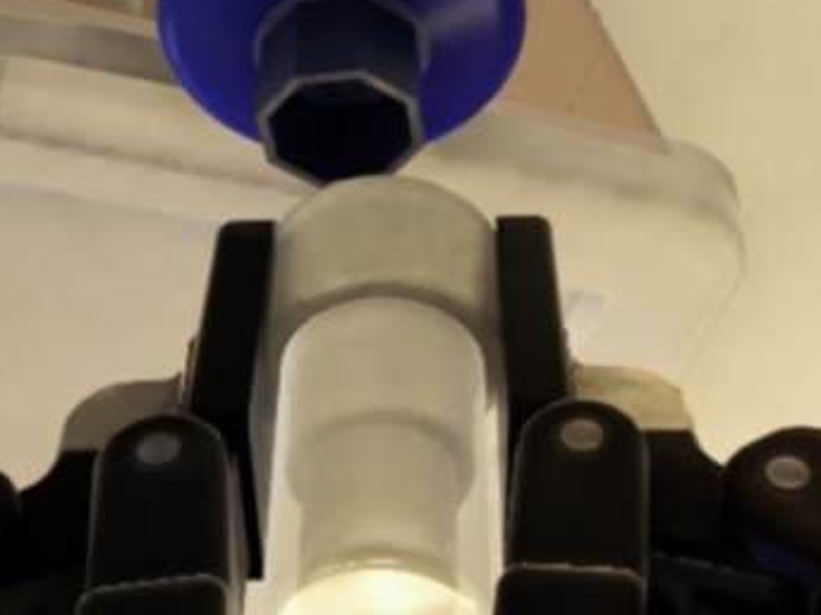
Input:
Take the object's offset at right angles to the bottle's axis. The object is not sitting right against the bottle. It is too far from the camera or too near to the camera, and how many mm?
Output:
Too near to the camera, by 2.2 mm.
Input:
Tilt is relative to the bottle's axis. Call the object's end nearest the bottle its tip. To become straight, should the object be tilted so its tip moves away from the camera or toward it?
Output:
It should be tilted so its tip moves toward the camera.
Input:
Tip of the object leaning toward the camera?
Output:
No
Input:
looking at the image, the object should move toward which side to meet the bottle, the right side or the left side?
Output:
the left side
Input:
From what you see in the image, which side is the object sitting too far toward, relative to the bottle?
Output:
The right
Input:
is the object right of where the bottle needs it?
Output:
yes
